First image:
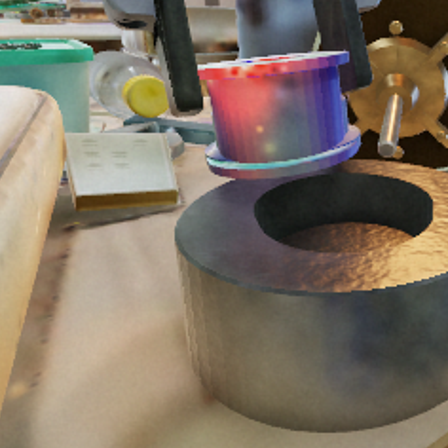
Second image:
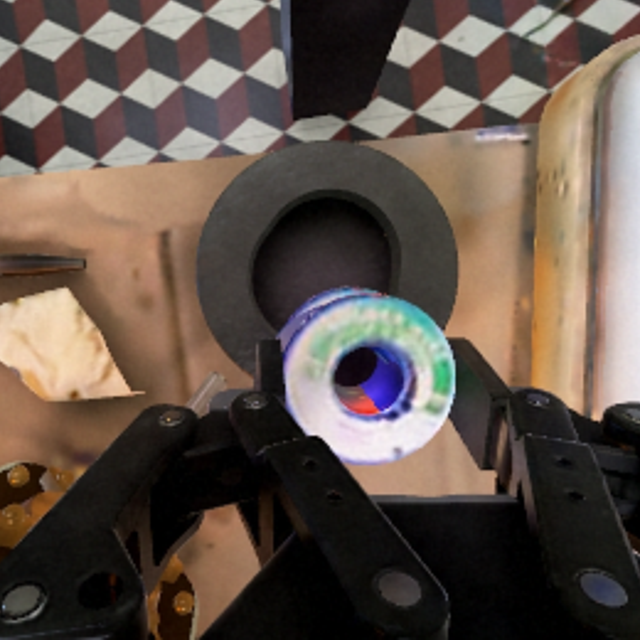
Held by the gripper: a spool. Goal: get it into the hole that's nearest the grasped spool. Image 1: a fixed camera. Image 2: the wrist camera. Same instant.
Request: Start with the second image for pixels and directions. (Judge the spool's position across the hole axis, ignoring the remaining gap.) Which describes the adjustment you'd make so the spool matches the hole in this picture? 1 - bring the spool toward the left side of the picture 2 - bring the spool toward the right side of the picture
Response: 1
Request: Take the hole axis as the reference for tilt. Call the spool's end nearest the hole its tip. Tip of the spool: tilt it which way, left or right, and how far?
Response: 5° to the right
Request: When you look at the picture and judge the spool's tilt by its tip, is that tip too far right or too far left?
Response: The tip is too far left.
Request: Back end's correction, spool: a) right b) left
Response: b
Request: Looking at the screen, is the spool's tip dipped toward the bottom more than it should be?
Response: No
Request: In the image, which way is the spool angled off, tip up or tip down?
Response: Tip up
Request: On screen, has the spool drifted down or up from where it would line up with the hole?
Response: Down
